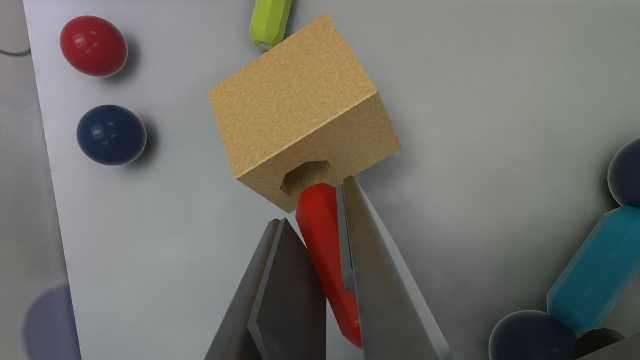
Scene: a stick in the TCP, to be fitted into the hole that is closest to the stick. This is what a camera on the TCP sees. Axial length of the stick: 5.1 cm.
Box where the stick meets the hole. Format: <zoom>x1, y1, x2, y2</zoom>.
<zoom>250, 130, 410, 290</zoom>
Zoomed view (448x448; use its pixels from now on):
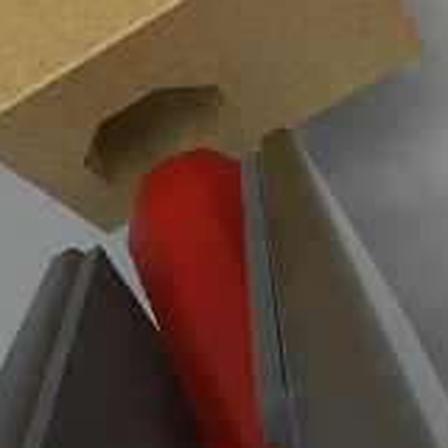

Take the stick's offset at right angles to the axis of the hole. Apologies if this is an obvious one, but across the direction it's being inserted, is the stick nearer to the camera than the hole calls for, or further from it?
further

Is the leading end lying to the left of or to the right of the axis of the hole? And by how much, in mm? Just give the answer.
0 mm

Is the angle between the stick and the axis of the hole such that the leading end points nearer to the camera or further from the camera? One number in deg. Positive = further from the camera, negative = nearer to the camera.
-4

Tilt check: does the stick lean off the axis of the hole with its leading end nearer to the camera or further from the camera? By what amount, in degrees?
nearer, 4°

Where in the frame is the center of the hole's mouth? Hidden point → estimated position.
(162, 137)

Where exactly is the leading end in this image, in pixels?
(180, 173)

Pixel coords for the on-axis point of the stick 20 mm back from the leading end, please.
(246, 321)

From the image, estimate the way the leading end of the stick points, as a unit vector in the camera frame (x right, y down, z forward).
[-0.37, -0.80, 0.46]

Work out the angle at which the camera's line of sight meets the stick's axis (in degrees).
64°

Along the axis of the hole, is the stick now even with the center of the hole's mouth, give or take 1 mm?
no

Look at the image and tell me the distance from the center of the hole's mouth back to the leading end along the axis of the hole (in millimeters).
3 mm

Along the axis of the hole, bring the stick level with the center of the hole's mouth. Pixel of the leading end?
(170, 152)
